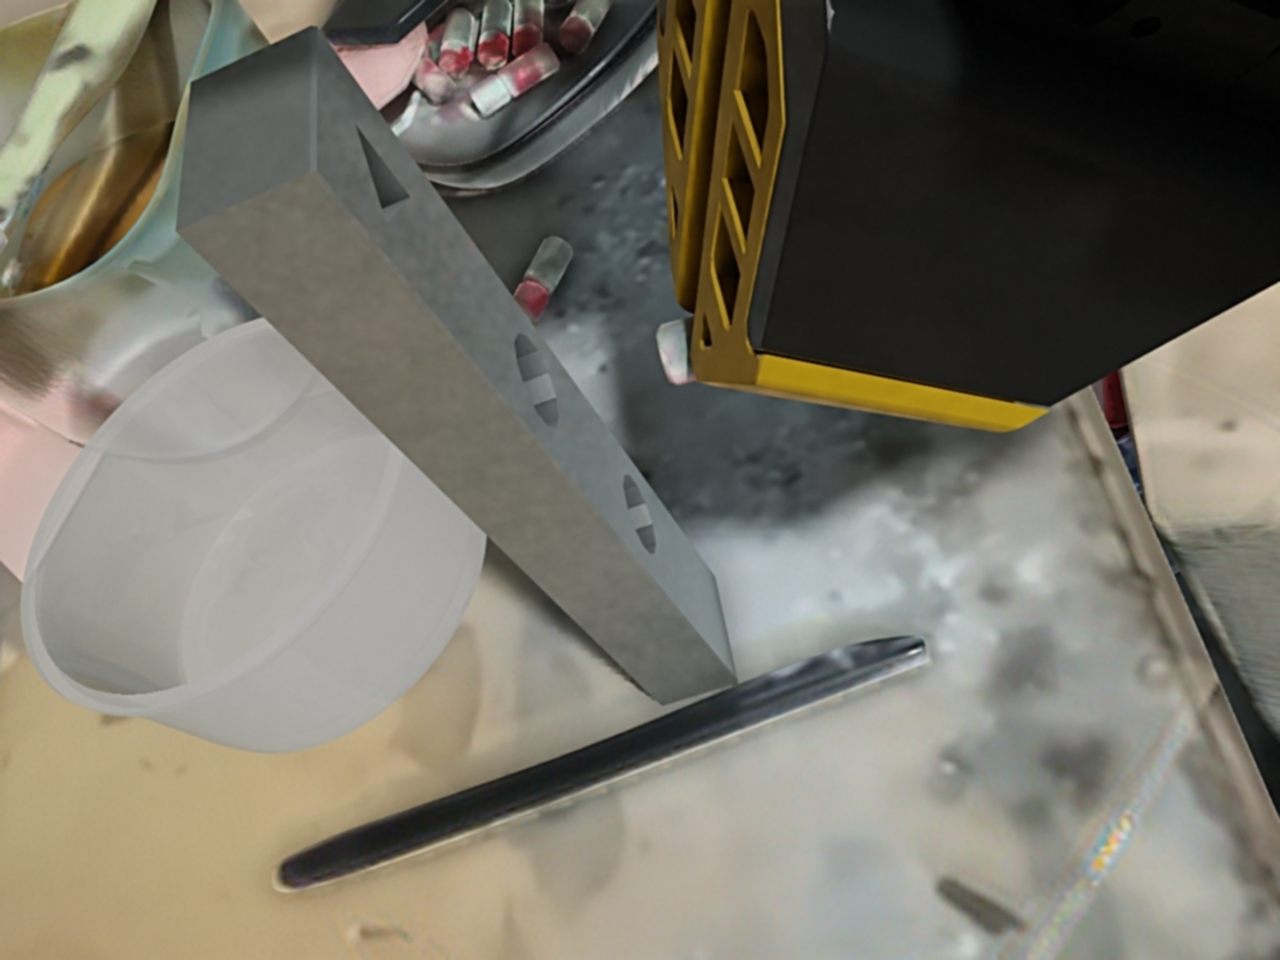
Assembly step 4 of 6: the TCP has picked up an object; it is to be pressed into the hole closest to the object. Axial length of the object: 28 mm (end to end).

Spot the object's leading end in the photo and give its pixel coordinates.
[662, 357]
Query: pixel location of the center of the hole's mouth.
[537, 380]
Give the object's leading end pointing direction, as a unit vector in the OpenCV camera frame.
[-0.96, 0.25, 0.11]
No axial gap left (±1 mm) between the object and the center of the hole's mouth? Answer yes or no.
No
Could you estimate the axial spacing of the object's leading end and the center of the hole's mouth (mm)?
18.8
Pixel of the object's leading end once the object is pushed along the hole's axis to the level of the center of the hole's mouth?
[534, 404]
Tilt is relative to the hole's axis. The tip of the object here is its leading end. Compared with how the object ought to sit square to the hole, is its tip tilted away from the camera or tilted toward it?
Toward it
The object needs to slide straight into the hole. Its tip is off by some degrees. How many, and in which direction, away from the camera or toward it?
6 degrees, toward the camera.
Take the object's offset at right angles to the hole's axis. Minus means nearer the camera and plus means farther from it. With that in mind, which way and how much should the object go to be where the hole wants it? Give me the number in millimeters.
+5.6 mm
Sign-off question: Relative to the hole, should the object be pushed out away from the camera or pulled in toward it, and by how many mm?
Out away from the camera, 5.6 mm
